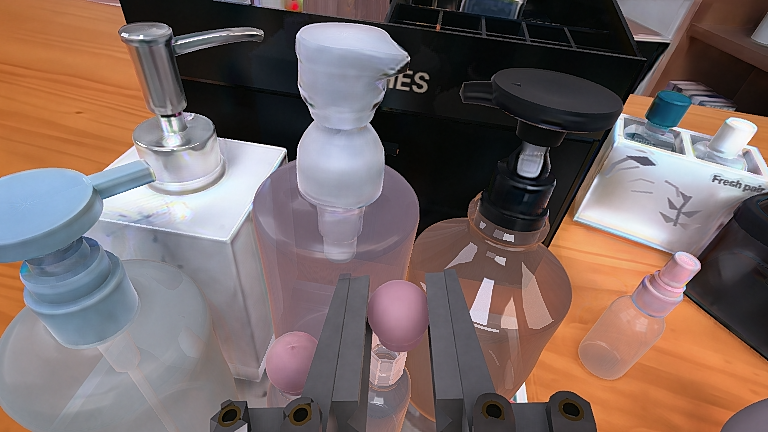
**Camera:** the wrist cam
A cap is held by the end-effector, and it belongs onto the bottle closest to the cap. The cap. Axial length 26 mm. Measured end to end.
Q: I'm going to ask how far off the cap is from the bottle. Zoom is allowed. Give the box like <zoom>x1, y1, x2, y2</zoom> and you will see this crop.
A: <zoom>350, 280, 480, 410</zoom>
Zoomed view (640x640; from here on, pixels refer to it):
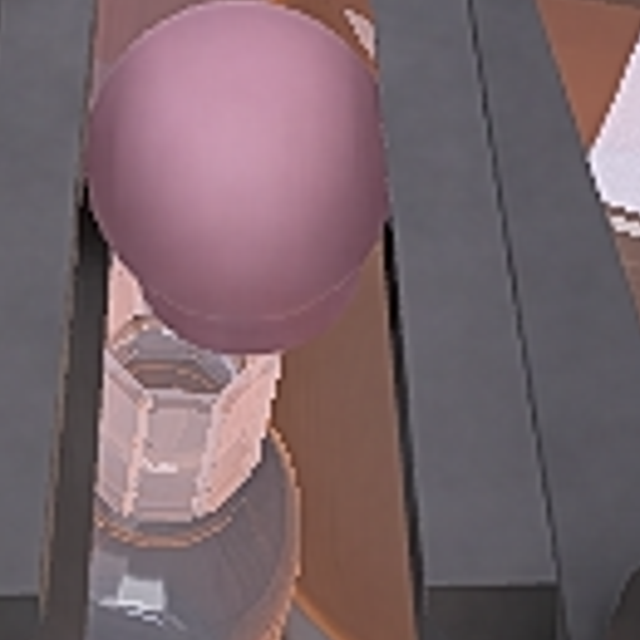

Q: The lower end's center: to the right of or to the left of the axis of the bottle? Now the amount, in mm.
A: right, 5 mm

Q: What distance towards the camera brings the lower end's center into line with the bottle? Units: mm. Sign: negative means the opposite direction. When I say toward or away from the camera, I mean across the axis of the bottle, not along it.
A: 1

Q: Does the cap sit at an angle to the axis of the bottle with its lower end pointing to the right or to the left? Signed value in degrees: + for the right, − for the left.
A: 10

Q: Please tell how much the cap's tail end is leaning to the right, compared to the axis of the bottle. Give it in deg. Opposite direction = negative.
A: -10

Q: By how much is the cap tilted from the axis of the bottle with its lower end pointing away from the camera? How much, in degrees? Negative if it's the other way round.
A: -4

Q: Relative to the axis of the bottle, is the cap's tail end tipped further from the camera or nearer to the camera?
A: further

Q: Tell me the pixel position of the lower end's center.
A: [248, 260]

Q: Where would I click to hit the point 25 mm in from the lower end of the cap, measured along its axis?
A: [232, 54]

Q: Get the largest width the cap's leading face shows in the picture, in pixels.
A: 226 px

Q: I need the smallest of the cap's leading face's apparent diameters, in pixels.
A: 186 px

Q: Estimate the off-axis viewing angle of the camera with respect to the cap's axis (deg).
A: 38°

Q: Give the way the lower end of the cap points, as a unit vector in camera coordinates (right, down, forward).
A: [0.07, 0.81, 0.58]

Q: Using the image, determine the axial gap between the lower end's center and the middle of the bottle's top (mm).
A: 9 mm

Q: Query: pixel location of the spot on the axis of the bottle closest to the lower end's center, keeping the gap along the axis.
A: [193, 258]

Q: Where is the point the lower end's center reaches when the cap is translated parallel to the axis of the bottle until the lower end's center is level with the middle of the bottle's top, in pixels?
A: [237, 314]
